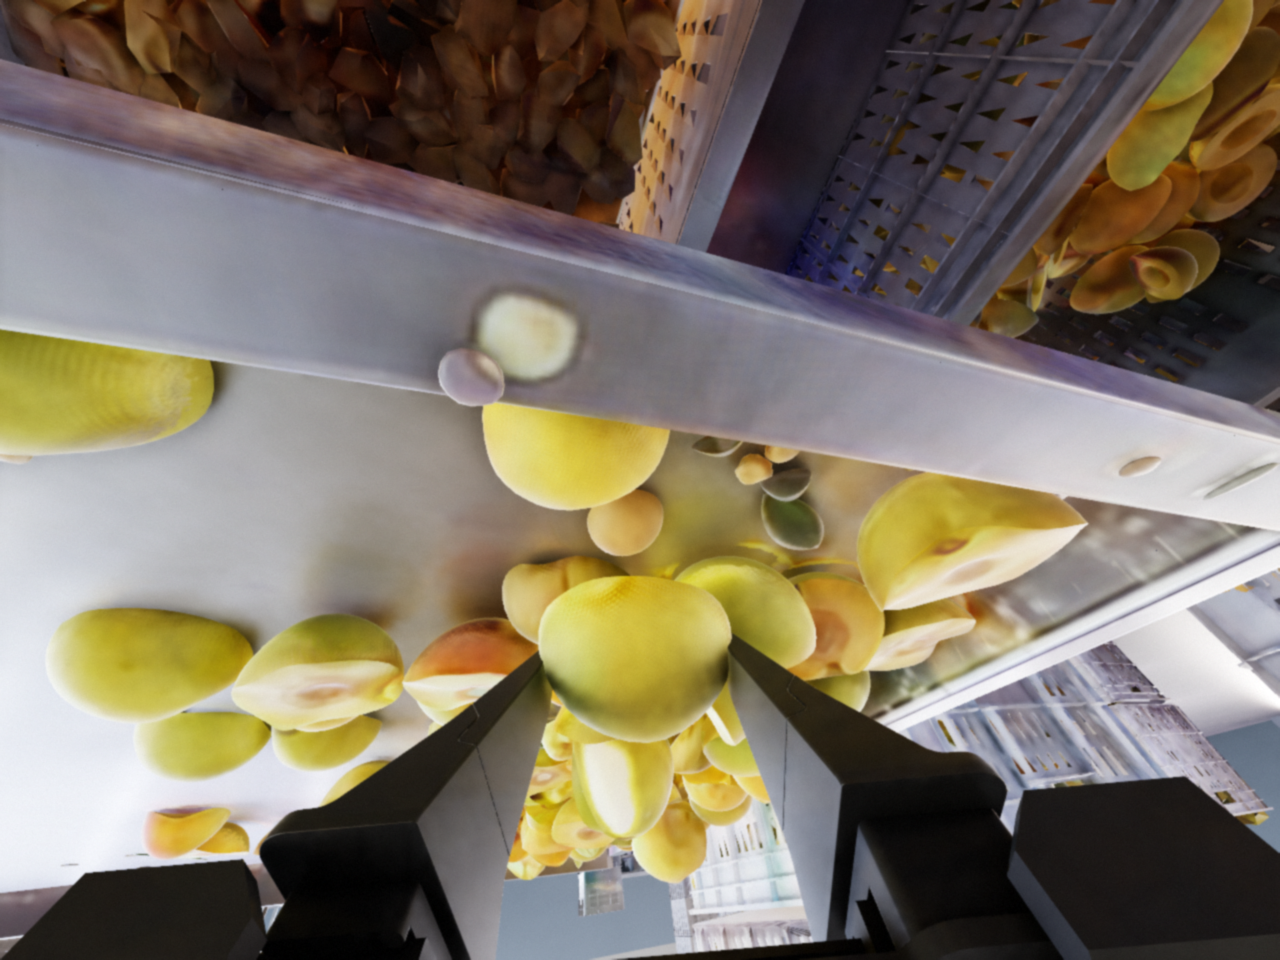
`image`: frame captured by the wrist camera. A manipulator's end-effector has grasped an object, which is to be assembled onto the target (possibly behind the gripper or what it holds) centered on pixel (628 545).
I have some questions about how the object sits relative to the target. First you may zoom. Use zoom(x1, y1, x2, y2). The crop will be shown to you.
zoom(480, 470, 820, 810)
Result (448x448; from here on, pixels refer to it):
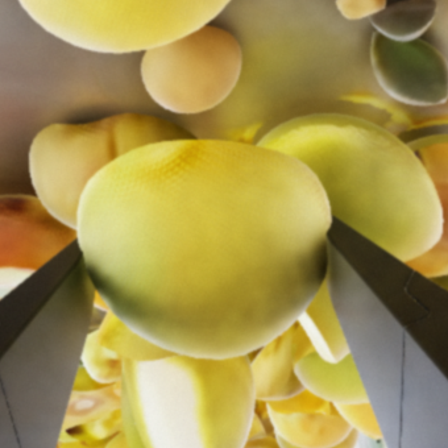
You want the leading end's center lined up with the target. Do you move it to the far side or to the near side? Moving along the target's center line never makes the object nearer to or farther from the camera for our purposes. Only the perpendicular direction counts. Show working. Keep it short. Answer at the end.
Leading end at (203, 219), target at (195, 100)
Gap along the axis ≈ 32.8 mm
Pushed straight on, it lands at (190, 114)
Its miss has a component of 13.3 px to the far side
Scale that way ≈ 1.96 px/mm
Offset = 13.3 / 1.96 = 6.8 mm
So: near side
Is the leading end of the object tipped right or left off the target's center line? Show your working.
Leading end at (203, 219)
30 mm back along its center line: (208, 333)
If it were straight, that would be at (217, 349)
The difference has a component of 7.4 px left
At about 4.59 px/mm, that's 7.4 / 4.59 = 1.6 mm
Its rear end leans asin(1.6 / 30) = 3° that way, so its leading end points right
So: right
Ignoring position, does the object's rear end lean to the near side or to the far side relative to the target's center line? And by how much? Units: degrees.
near side, 16°
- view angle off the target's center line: 55°
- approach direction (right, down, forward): [-0.12, -0.71, 0.69]
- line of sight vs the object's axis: 50°
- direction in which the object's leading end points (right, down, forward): [-0.05, -0.50, 0.86]
